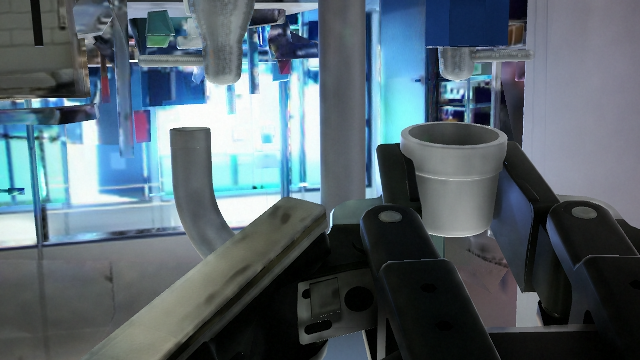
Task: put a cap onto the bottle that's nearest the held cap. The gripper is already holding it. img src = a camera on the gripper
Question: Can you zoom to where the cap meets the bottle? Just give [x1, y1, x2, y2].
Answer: [360, 0, 630, 270]
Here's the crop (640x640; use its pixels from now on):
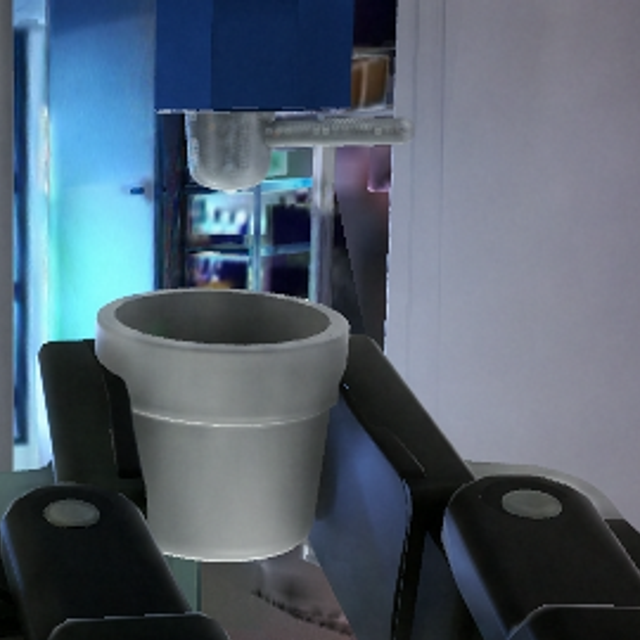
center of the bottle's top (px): (250, 111)
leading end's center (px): (221, 316)
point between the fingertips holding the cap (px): (198, 412)
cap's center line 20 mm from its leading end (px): (210, 499)
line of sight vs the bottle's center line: 89°
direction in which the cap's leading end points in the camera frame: [-0.01, -0.95, -0.32]
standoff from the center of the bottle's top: 20.5 mm
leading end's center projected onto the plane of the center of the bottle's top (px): (225, 111)
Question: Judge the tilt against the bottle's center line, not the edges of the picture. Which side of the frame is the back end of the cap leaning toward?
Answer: Left
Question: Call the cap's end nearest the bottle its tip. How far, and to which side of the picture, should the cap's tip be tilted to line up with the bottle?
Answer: 2° to the left
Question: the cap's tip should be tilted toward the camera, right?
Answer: no
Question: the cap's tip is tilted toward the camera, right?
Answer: yes
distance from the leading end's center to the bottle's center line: 3.4 mm
